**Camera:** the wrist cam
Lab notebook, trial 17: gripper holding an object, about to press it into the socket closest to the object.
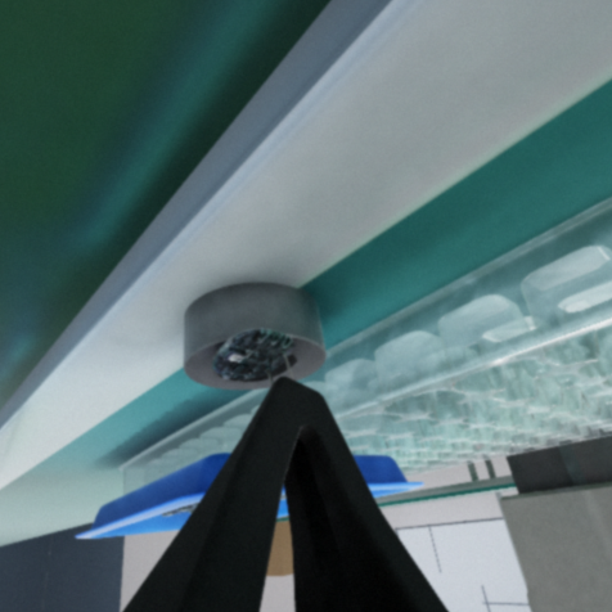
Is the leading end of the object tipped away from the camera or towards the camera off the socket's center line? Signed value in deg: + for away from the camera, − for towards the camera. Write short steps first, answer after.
Leading end at x=252, y=353
10 mm back along its center line: x=258, y=384
If it were straight, that would be at x=255, y=387
The difference has a component of 1.7 px towards the camera
At about 1.21 px/mm, that's 1.7 / 1.21 = 1.4 mm
Its tail end leans asin(1.4 / 10) = 8° that way, so its leading end points away from the camera
=> +8
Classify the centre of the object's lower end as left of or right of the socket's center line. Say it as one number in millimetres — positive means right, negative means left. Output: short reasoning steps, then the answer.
Leading end at x=252, y=353, socket at x=256, y=366
Gap along the axis ≈ 2.0 mm
Pushed straight in, it lands at x=252, y=347
Its miss has a component of 2.4 px left
Scale that way ≈ 3.29 px/mm
Offset = 2.4 / 3.29 = 0.7 mm
=> -0.7
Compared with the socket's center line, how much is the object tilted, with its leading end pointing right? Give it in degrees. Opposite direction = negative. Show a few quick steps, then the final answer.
Leading end at x=252, y=353
10 mm back along its center line: x=258, y=384
If it were straight, that would be at x=255, y=387
The difference has a component of 3.2 px right
At about 3.68 px/mm, that's 3.2 / 3.68 = 0.9 mm
Its tail end leans asin(0.9 / 10) = 5° that way, so its leading end points left
=> -5
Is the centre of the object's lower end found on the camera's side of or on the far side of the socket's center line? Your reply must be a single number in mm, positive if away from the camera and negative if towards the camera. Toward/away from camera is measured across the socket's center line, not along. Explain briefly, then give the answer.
Leading end at x=252, y=353, socket at x=256, y=366
Gap along the axis ≈ 2.0 mm
Pushed straight in, it lands at x=252, y=347
Its miss has a component of 19.8 px towards the camera
Scale that way ≈ 1.29 px/mm
Offset = 19.8 / 1.29 = 15.3 mm
=> -15.3
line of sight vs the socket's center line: 68°
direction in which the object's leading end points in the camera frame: [-0.20, -0.80, 0.56]
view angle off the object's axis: 58°
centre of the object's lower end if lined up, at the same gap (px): x=256, y=372
